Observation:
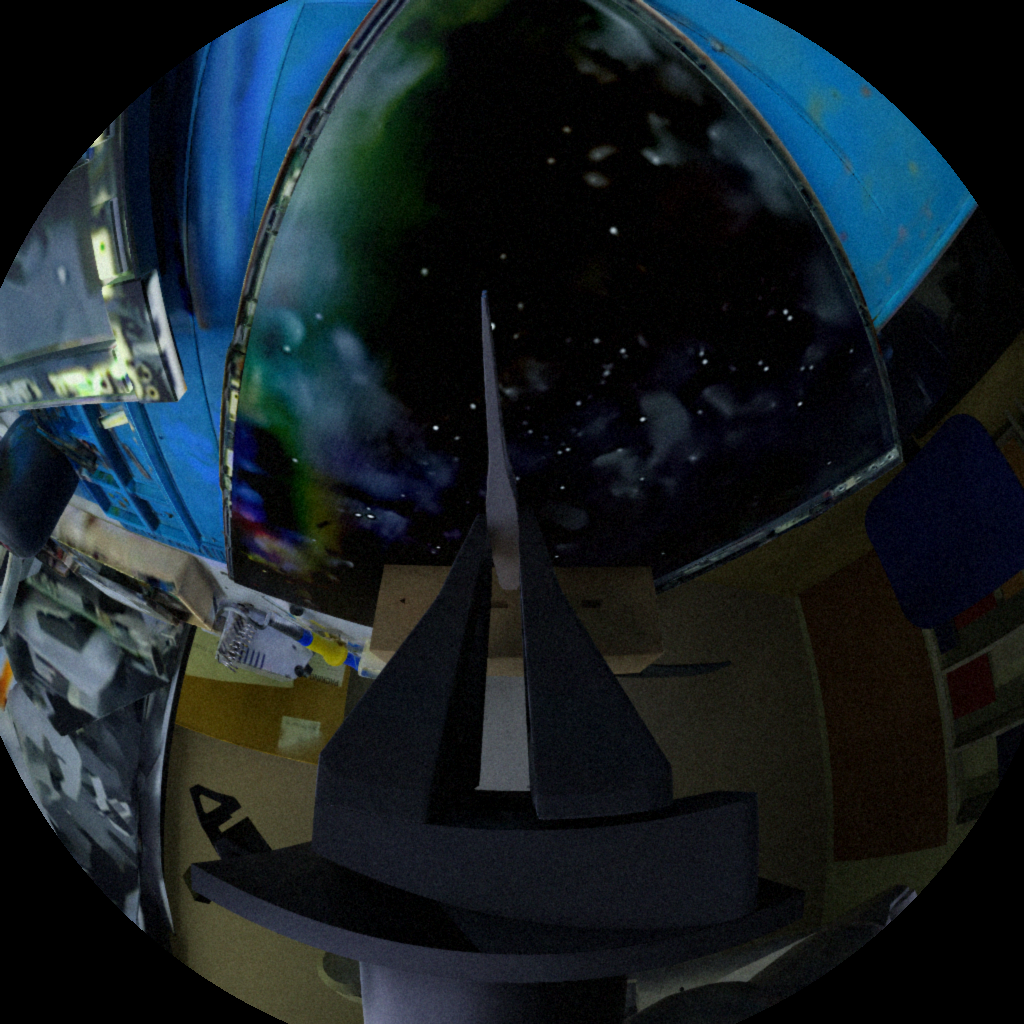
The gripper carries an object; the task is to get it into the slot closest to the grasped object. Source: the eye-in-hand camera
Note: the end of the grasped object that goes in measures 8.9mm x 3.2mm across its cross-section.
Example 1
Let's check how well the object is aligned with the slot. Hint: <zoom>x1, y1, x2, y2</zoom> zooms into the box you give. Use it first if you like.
<zoom>460, 550, 560, 650</zoom>
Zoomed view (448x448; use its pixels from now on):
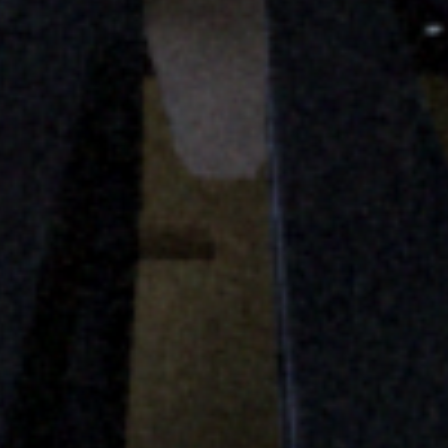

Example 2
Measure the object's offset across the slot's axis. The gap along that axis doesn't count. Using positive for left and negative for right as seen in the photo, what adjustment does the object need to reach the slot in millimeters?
+6 mm

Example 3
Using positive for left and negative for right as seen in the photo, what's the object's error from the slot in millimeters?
-6 mm

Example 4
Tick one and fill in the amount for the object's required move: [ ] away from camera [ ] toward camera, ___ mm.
Toward camera, 3 mm

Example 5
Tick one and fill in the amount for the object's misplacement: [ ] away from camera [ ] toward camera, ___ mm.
Away from camera, 3 mm

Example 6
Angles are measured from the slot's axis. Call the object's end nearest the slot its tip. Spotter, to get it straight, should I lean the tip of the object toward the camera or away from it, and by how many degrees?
Toward the camera, 6°

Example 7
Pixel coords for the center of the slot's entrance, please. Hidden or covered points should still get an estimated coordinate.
x=163, y=242

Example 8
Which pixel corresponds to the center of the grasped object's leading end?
x=224, y=165

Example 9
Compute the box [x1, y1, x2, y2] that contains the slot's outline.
[112, 223, 214, 261]

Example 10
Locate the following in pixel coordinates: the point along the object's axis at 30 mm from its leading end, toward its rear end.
x=211, y=37

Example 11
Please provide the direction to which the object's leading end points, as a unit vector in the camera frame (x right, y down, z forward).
[0.03, 0.49, 0.87]

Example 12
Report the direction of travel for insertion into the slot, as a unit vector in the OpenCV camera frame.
[0.02, 0.58, 0.81]

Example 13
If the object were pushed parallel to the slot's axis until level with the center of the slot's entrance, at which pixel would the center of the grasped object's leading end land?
x=226, y=210

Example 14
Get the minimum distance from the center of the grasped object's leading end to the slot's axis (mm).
7 mm

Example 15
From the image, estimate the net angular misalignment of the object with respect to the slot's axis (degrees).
6°
